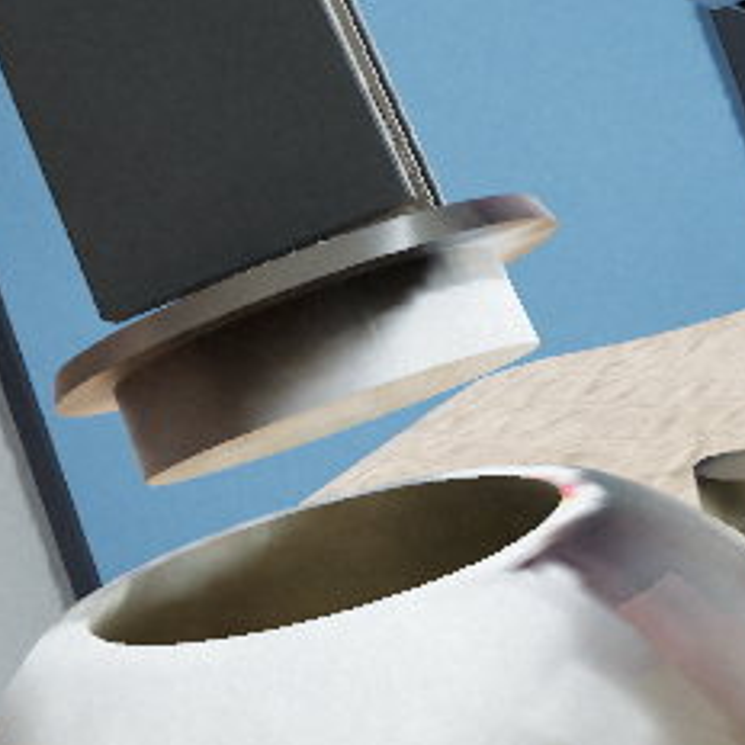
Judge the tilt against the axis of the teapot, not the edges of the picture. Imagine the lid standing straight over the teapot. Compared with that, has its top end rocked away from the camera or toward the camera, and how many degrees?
Away from the camera, 13 degrees.

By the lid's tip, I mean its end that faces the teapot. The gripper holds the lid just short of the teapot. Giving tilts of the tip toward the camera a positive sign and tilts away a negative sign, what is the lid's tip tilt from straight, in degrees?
+13°

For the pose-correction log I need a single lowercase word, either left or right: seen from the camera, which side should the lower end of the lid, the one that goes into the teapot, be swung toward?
left

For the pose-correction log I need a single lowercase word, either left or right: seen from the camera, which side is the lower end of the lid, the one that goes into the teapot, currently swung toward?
right

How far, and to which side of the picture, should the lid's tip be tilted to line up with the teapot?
3° to the left

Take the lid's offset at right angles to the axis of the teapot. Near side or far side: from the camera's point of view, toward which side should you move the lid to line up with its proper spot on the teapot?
Near side

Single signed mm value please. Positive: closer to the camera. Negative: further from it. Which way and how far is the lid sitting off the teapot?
-9.1

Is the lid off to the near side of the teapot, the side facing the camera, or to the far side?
far

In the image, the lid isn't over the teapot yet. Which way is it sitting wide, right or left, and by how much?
Right, 5.6 mm

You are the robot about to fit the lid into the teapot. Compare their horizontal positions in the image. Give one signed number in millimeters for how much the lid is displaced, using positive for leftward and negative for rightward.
-5.6 mm
